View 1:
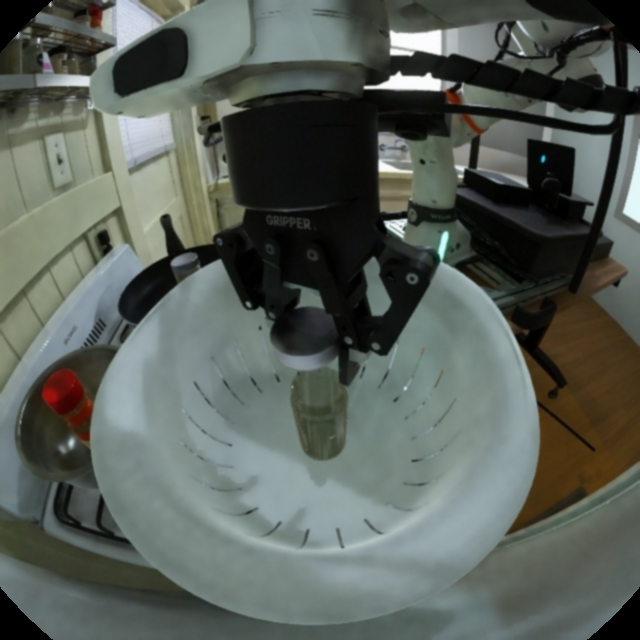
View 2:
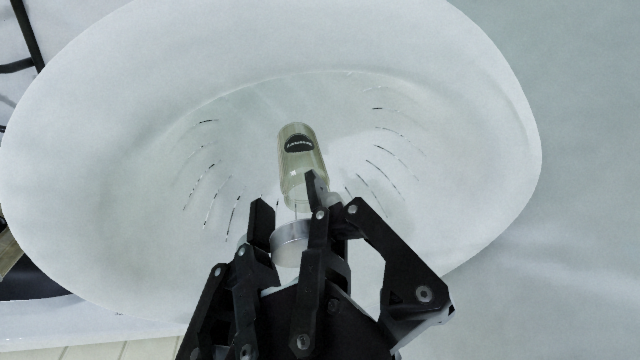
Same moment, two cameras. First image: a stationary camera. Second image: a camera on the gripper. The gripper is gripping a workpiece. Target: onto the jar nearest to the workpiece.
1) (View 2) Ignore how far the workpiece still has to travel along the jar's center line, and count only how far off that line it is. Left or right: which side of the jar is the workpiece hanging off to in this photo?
left
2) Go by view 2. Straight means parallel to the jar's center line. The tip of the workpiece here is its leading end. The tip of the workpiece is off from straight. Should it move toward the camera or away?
away
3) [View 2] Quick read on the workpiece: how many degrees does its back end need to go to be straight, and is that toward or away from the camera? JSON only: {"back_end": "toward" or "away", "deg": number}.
{"back_end": "toward", "deg": 4}
